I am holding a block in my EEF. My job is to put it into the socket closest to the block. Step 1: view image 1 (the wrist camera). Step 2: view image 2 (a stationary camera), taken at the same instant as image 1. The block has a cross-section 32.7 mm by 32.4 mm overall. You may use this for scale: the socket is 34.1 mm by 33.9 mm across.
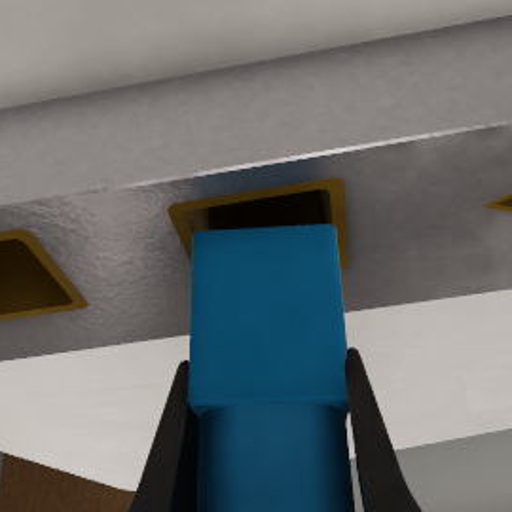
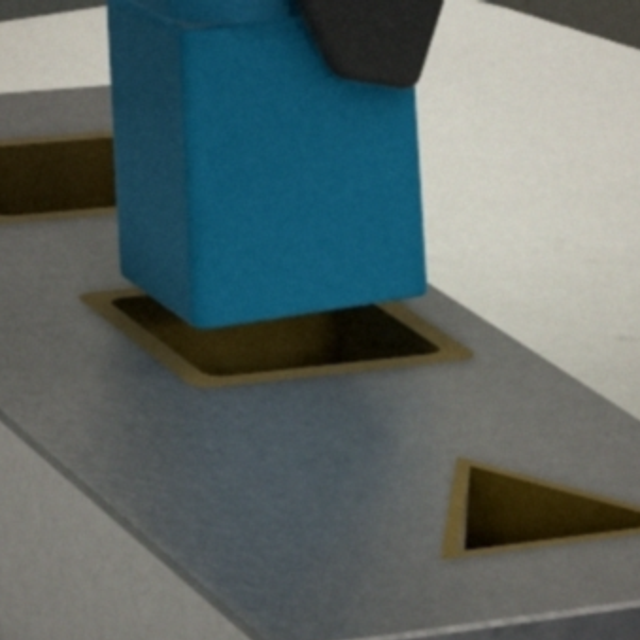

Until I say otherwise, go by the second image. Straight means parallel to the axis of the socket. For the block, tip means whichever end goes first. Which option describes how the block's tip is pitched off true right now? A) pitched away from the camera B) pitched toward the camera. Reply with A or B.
B

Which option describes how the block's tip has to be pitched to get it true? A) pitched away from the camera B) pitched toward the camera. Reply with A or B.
A

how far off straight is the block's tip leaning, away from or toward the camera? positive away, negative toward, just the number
-2°

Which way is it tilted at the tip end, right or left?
right

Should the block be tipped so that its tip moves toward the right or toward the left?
Its tip should move toward the left.
